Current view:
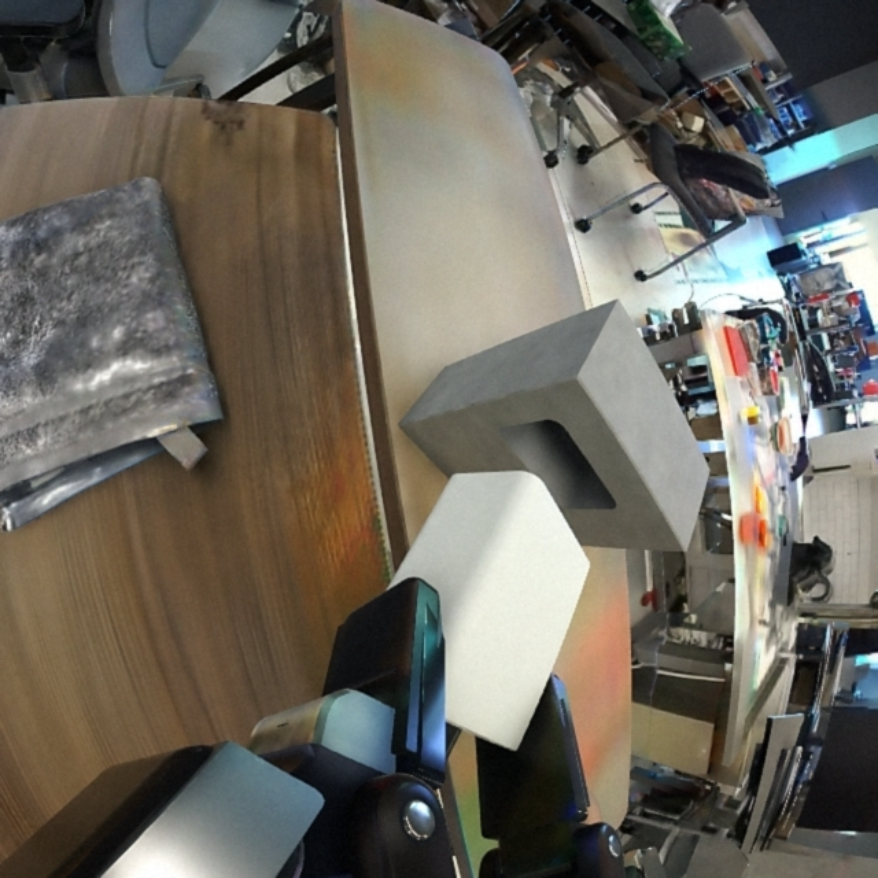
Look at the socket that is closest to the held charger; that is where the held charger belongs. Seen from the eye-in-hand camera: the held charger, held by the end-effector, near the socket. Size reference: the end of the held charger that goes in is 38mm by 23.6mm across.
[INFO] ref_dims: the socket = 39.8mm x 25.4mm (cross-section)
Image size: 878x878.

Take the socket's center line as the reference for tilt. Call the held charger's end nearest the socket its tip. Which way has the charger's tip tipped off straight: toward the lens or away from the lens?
Away from the lens, by 4°.
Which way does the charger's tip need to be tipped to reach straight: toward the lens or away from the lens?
Toward the lens, by 4°.
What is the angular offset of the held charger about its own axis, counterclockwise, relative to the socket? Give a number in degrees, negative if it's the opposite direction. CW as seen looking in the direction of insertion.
-10
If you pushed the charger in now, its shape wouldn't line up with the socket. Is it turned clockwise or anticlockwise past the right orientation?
It's turned clockwise past it.
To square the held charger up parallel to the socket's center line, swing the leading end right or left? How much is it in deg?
Right, 6°
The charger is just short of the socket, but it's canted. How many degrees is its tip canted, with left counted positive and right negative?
+6°
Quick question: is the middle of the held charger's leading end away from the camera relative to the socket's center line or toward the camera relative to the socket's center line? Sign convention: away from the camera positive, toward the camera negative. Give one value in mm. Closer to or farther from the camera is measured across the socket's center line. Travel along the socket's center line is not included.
-21
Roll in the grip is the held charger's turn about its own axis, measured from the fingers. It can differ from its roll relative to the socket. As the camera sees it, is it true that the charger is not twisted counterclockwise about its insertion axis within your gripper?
Yes
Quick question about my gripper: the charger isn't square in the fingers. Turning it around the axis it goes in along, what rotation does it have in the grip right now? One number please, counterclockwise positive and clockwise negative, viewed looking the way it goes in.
-10°
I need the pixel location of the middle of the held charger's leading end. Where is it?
[525, 522]
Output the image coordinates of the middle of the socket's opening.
[559, 469]
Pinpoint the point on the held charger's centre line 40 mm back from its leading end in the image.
[451, 681]
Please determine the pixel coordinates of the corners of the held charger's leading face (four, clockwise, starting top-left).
[446, 471], [535, 468], [596, 567], [518, 560]
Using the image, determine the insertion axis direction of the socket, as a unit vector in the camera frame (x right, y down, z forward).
[0.53, -0.71, 0.45]
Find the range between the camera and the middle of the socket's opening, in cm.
13.8 cm
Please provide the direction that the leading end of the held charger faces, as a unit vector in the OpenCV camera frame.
[0.44, -0.72, 0.54]
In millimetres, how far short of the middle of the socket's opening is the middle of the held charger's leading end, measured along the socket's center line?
30 mm
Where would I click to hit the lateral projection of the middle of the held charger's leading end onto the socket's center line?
[514, 551]
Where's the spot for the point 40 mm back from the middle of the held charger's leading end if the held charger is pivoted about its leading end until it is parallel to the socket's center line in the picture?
[433, 673]
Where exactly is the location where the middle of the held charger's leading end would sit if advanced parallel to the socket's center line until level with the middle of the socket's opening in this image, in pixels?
[575, 430]
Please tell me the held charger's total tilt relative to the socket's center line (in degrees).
7°
